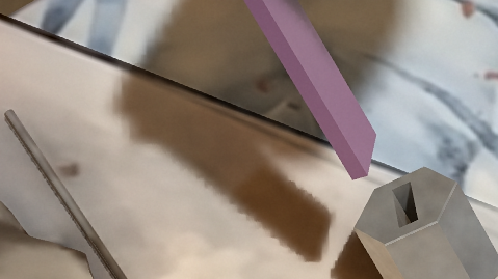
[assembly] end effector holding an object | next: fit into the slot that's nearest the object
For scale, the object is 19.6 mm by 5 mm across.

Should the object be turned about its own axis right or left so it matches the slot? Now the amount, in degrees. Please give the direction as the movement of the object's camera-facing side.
right, 15°
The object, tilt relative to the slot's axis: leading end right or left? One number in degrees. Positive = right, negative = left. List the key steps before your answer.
Leading end at [364, 157]
50 mm back along its center line: [287, 28]
If it were straight, that would be at [289, 27]
The difference has a component of 1.1 px left
At about 3.52 px/mm, that's 1.1 / 3.52 = 0.3 mm
Its rear end leans asin(0.3 / 50) = 0° that way
=> 0
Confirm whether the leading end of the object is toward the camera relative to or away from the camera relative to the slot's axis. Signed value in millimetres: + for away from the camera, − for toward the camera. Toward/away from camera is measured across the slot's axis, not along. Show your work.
Leading end at [364, 157], slot at [404, 204]
Gap along the axis ≈ 26.4 mm
Pushed straight in, it lands at [402, 221]
Its miss has a component of 13.3 px toward the camera
Scale that way ≈ 1.81 px/mm
Offset = 13.3 / 1.81 = 7.3 mm
=> -7.3
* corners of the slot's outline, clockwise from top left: [391, 189], [410, 181], [418, 219], [399, 228]
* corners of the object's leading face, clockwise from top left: [361, 138], [376, 134], [367, 175], [352, 180]
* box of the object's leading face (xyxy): [352, 134, 376, 180]
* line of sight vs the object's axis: 59°
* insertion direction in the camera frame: [0.44, 0.73, 0.53]
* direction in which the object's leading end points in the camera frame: [0.44, 0.73, 0.52]
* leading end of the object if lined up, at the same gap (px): [367, 140]
